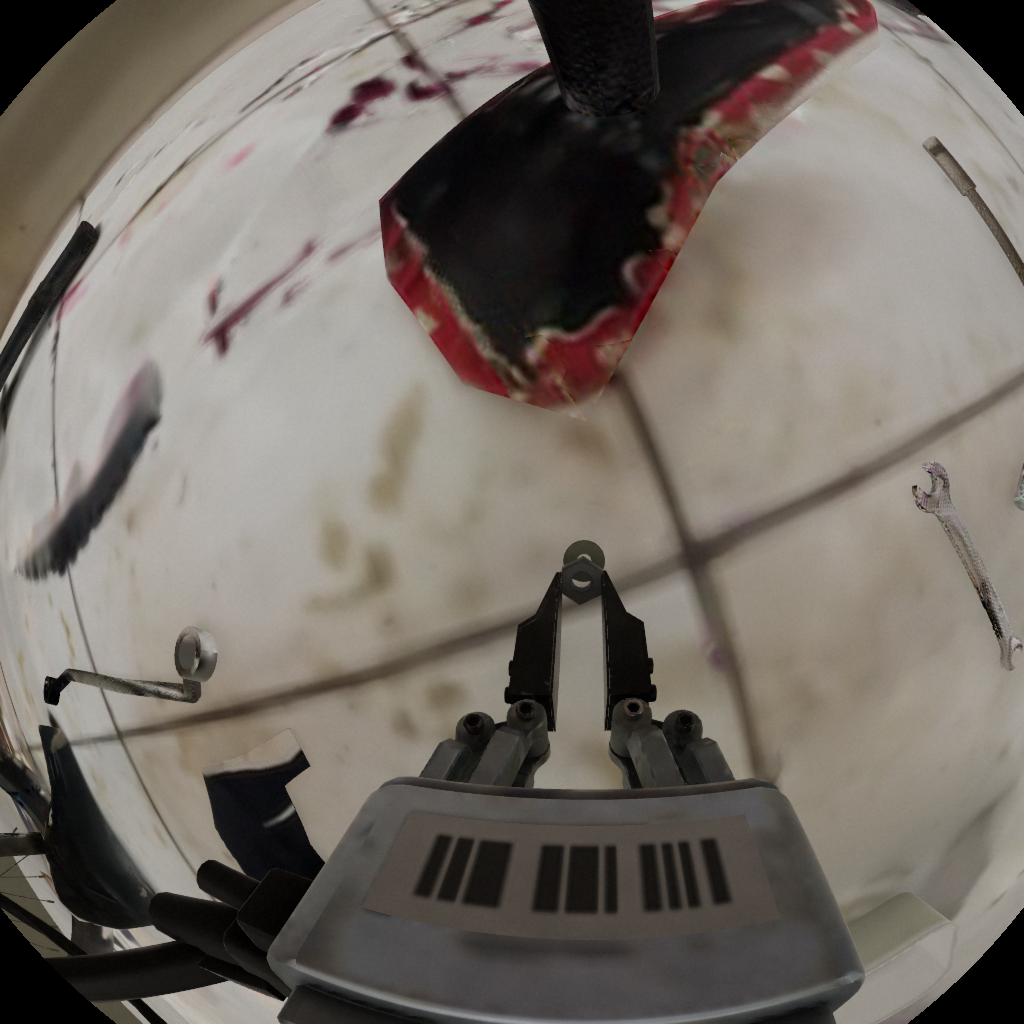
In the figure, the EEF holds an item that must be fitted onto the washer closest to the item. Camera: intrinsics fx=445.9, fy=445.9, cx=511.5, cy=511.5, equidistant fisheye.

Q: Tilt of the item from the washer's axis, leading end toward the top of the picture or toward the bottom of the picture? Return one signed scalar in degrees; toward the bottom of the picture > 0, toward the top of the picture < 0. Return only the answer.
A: -3.8
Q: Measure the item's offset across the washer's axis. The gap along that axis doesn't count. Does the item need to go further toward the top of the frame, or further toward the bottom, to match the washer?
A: Further toward the top
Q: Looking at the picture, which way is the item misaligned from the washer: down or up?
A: Down
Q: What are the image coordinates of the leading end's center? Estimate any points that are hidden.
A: (581, 578)
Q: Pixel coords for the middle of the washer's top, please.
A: (584, 561)
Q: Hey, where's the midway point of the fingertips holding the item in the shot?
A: (581, 573)
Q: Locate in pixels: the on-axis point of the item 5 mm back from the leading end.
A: (581, 580)
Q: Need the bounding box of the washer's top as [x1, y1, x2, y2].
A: [563, 540, 605, 582]
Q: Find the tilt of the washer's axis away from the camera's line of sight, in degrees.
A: 5.8
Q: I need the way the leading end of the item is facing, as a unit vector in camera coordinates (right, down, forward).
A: [0.16, -0.06, 0.99]
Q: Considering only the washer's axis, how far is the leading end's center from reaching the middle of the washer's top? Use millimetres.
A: Hard to tell from nearly end-on: about 0 to 12 mm. A side view would help.
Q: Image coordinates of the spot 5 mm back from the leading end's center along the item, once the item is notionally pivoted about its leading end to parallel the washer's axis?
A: (581, 580)
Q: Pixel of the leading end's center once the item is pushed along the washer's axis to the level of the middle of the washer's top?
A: (581, 577)
